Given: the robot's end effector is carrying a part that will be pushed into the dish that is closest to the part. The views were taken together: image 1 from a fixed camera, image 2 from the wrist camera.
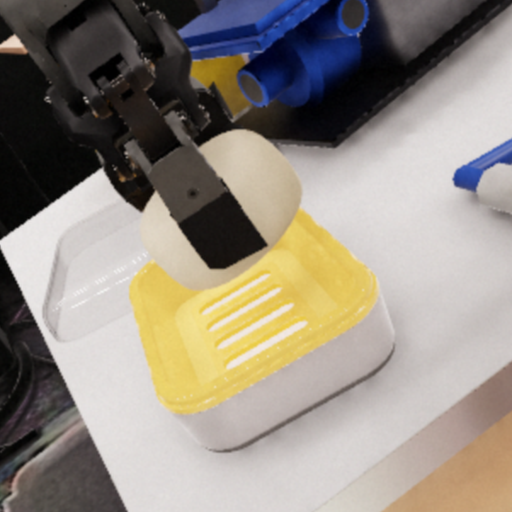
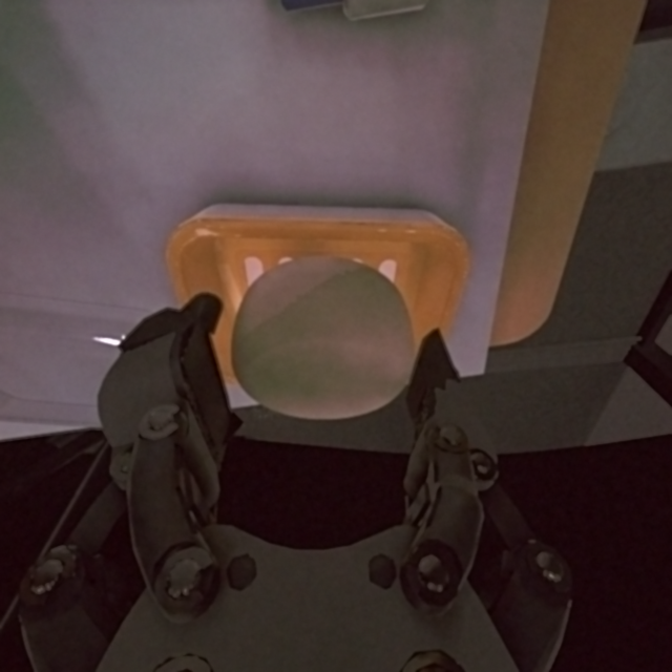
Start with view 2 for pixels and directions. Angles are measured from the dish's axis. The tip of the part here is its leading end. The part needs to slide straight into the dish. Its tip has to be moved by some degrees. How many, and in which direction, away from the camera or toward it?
13 degrees, away from the camera.
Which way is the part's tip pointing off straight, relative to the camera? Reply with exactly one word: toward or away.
toward
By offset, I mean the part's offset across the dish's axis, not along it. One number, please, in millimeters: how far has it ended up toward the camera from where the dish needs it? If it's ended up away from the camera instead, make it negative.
+14.7 mm
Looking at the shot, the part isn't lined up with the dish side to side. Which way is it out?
Right
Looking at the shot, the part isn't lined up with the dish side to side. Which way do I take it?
Left
